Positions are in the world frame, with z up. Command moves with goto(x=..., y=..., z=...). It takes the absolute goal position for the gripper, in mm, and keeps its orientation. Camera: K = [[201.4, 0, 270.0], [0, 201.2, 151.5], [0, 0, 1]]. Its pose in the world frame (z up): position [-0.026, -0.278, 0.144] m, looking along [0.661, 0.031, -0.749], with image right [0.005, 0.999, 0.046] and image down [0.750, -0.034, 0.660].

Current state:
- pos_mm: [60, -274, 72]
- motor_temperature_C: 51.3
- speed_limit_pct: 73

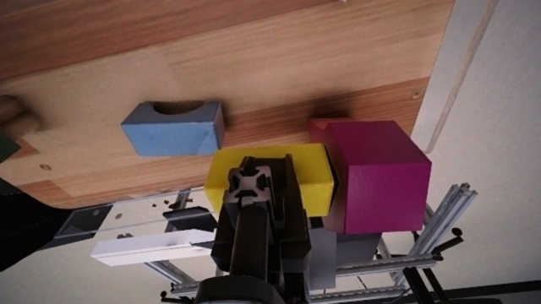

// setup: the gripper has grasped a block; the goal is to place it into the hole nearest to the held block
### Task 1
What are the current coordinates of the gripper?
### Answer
[60, -274, 72]
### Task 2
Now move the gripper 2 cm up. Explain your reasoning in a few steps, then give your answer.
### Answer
Now at [60, -274, 72]
Move by [0, 0, 20]
x: 60 + 0 = 60
y: -274 + 0 = -274
z: 72 + 20 = 92
Answer: goto(x=60, y=-274, z=92)
